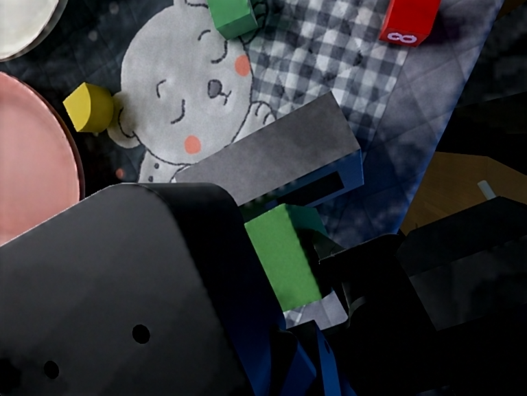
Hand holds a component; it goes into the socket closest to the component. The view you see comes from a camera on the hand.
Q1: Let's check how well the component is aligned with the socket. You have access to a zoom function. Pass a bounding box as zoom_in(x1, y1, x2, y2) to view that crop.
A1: zoom_in(70, 50, 380, 360)
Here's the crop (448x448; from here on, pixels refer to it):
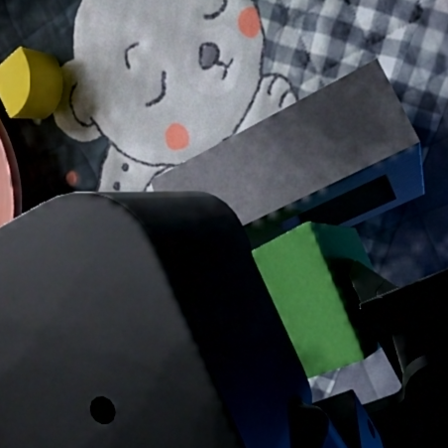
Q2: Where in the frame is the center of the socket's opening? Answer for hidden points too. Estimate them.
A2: (341, 211)
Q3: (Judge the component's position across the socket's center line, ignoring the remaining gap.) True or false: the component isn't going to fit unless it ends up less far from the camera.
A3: False
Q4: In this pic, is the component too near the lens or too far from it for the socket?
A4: Too near
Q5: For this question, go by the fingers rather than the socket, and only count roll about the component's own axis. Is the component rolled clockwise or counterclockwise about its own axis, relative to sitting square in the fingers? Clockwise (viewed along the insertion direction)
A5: counterclockwise
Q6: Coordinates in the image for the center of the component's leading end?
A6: (285, 249)
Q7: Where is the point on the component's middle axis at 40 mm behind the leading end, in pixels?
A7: (321, 340)
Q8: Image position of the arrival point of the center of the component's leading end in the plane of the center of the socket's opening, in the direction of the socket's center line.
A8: (276, 225)
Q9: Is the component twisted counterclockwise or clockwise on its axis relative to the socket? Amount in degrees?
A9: counterclockwise, 11 deg
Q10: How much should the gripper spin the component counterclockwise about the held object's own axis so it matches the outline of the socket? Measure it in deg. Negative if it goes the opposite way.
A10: -11
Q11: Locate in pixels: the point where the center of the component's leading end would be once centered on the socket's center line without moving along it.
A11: (350, 232)
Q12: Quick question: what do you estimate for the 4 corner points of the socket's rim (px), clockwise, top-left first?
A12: (274, 225), (386, 173), (396, 198), (307, 238)
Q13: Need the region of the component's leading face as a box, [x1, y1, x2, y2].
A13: [206, 220, 355, 274]
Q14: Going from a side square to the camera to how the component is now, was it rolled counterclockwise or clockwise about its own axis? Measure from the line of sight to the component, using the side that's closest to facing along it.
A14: counterclockwise
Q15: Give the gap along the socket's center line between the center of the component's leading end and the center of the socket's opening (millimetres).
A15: 11.3 mm
